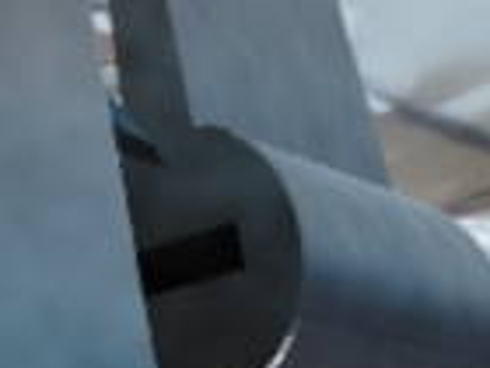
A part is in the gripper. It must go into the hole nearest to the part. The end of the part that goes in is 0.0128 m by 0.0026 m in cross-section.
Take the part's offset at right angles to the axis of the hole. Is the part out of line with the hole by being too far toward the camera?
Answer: Yes

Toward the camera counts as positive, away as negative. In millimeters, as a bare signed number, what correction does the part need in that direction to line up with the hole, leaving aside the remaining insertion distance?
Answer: -1

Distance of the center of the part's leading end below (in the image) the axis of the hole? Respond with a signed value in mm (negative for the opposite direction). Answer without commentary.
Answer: -9

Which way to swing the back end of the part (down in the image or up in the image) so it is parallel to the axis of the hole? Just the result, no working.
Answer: Down

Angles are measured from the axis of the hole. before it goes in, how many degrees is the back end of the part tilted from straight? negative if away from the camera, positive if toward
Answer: -7°

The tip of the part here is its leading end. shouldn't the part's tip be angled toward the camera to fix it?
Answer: no

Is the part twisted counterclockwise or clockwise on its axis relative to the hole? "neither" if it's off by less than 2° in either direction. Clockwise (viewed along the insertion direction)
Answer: Clockwise
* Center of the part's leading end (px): (167, 169)
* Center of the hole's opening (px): (178, 263)
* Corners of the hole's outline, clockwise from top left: (117, 258), (236, 221), (245, 269), (123, 303)
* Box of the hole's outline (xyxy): [117, 221, 245, 303]
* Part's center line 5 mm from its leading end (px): (134, 150)
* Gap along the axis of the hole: 6 mm
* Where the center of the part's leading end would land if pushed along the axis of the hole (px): (205, 181)
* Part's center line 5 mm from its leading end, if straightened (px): (136, 158)
